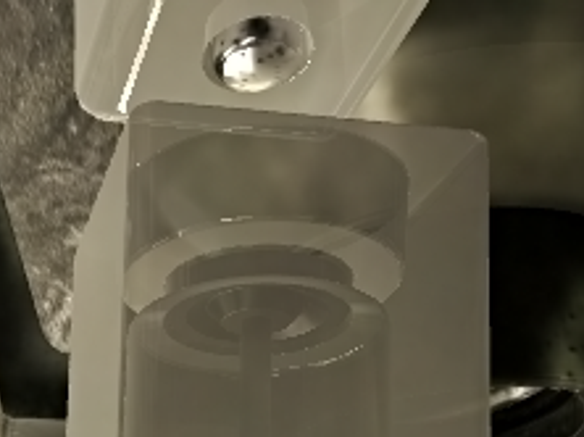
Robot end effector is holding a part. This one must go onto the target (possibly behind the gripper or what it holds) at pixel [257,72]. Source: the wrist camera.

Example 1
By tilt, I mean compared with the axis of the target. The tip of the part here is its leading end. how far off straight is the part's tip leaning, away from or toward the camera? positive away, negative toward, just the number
-5°
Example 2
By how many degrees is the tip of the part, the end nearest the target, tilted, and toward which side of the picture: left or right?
3° to the right
